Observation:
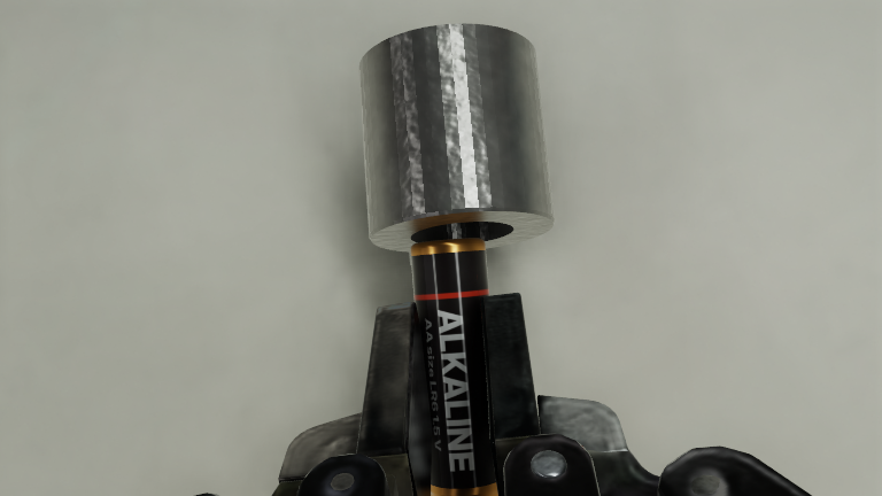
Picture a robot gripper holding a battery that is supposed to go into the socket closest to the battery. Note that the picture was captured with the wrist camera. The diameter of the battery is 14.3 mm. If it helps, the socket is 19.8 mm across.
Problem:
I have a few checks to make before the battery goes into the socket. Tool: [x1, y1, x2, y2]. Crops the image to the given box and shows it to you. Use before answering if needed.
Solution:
[210, 46, 660, 496]
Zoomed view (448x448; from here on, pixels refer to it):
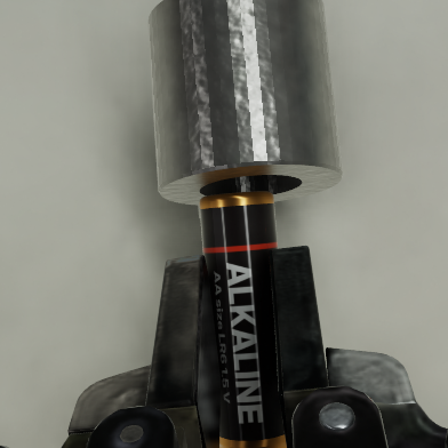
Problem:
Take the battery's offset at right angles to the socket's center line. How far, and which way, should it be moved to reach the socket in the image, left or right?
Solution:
2.9 mm right
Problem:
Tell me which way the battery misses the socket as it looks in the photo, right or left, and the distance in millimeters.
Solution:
Left, 2.9 millimeters
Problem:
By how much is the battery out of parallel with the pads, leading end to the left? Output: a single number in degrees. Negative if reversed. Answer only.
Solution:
-3
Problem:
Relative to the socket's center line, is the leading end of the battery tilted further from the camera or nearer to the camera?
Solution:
nearer
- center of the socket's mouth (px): [250, 187]
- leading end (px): [236, 193]
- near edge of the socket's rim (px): [250, 175]
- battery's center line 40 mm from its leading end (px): [253, 408]
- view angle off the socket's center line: 78°
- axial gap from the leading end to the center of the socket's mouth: 0.14 cm
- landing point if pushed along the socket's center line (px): [235, 186]
